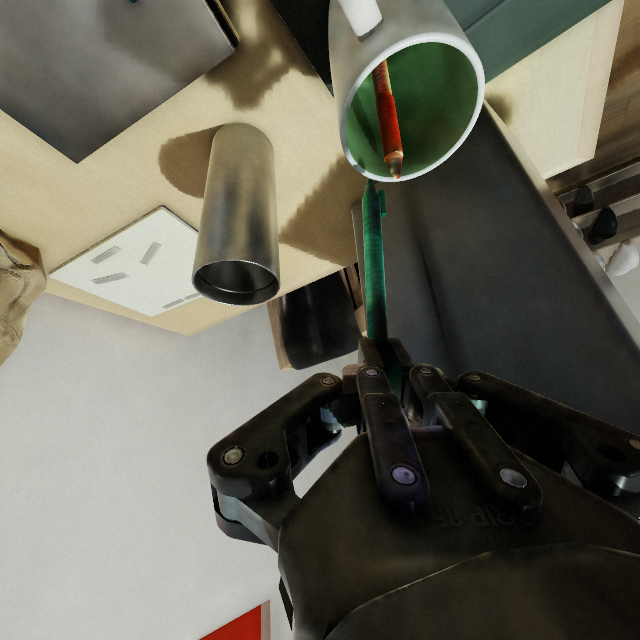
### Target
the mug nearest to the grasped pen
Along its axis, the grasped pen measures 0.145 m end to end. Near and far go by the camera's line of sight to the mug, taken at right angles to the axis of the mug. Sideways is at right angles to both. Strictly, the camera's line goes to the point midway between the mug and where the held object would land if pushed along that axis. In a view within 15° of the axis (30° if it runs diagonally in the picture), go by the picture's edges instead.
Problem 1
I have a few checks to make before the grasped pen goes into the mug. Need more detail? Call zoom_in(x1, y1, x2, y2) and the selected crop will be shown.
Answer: zoom_in(250, 0, 640, 390)
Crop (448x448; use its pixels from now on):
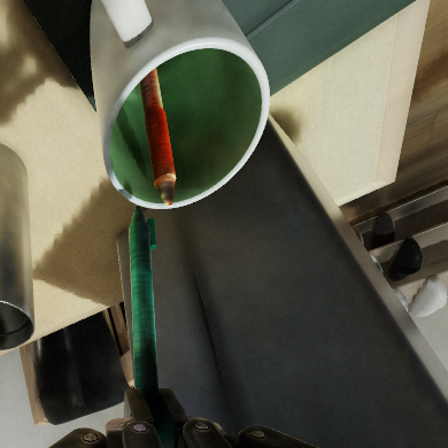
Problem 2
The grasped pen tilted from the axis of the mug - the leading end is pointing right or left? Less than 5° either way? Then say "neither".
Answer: Right
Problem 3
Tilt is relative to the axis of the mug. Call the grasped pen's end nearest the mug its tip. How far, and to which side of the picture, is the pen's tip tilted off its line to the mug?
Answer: 8° to the right
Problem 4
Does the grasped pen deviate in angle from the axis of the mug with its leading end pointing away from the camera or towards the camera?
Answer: Towards
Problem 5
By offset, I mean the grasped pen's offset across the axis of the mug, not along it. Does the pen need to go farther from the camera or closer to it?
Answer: Closer to the camera, by 15.3 mm.
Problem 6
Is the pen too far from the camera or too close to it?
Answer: Too far from the camera, by 15.3 mm.
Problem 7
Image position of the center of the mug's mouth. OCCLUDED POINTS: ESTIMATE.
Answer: (182, 142)
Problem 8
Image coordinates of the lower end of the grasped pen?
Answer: (137, 207)
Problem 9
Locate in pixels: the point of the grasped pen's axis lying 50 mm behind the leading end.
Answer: (141, 285)
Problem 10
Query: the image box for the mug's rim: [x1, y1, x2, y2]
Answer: [108, 49, 263, 205]
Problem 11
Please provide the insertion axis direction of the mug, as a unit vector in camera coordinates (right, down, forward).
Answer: [-0.08, -0.90, 0.43]
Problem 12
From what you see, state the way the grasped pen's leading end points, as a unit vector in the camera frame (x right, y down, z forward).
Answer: [0.00, -0.97, 0.25]
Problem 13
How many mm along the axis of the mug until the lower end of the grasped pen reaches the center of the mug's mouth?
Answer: 14.7 mm
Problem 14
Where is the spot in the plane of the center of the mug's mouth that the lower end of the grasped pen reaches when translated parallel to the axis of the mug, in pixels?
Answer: (134, 189)
